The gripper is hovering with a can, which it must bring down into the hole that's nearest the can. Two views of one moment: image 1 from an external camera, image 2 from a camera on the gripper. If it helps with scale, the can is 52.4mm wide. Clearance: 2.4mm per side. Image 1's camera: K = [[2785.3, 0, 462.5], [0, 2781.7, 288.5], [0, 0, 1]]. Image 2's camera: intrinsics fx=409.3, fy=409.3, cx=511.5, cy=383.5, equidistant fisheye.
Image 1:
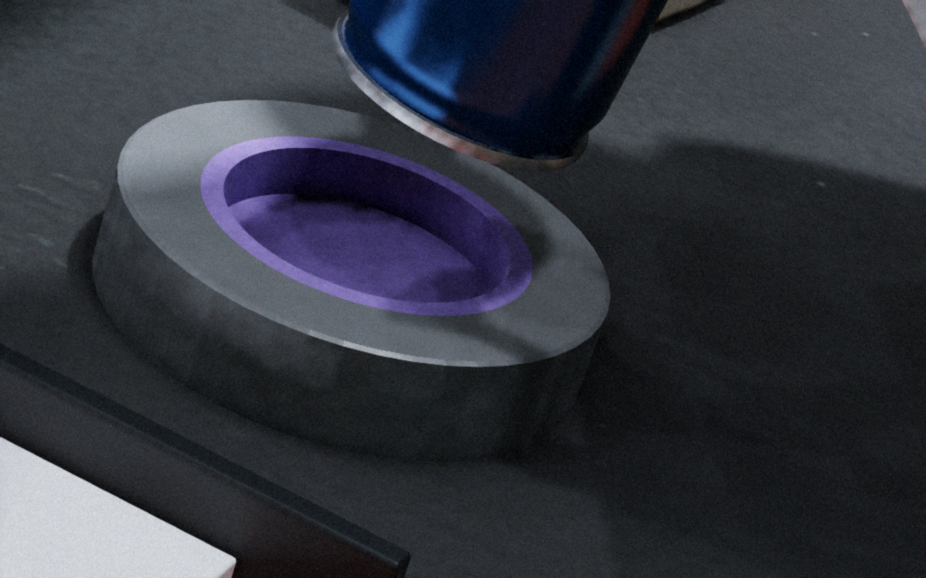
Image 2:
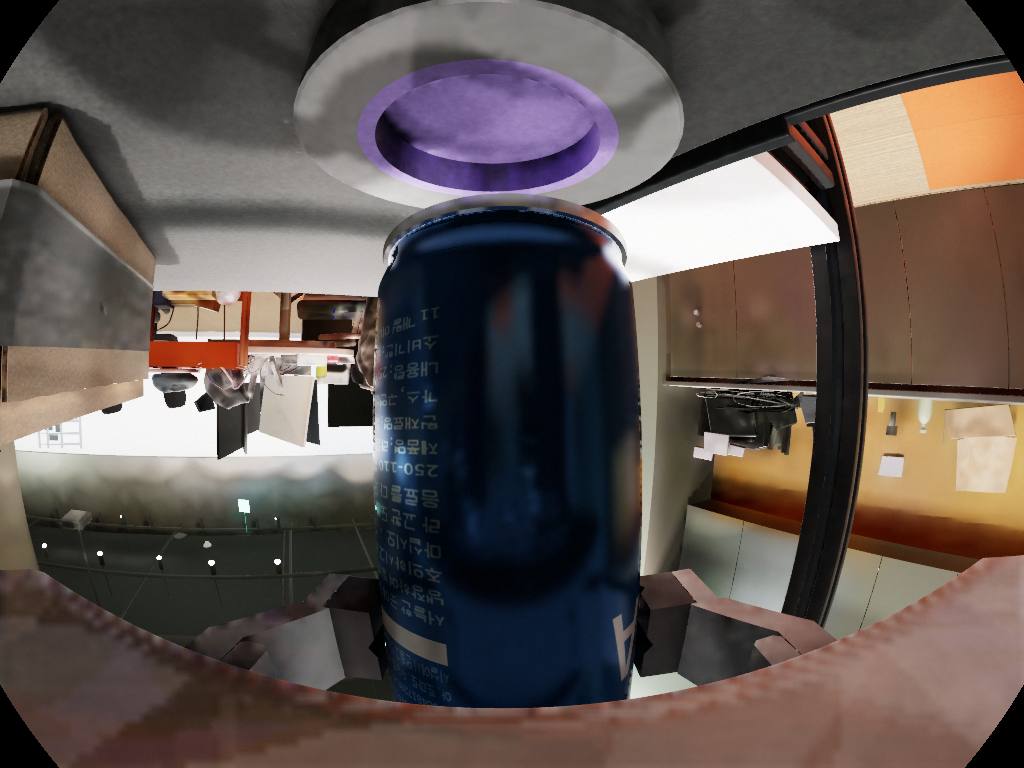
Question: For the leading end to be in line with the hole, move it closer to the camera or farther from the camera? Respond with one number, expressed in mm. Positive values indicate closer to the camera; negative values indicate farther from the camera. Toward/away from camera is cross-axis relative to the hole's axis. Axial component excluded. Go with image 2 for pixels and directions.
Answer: -8
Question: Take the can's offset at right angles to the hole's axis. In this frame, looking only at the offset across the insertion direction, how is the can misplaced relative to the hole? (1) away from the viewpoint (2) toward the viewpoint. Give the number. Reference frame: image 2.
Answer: 2
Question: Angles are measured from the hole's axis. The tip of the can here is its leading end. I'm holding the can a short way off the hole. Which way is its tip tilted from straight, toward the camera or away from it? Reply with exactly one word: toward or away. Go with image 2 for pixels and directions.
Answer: away
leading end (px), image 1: (458, 91)
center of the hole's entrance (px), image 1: (368, 222)
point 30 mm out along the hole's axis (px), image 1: (411, 85)
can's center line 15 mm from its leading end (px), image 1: (492, 23)
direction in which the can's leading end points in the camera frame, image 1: [-0.42, 0.79, 0.44]
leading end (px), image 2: (505, 257)
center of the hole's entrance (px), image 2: (487, 145)
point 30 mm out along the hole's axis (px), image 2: (483, 252)
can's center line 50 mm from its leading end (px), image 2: (508, 496)
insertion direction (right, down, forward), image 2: [0.02, -1.00, -0.02]
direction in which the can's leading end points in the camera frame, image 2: [-0.01, -0.99, 0.12]
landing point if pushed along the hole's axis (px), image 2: (507, 129)
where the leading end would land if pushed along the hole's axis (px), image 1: (408, 243)
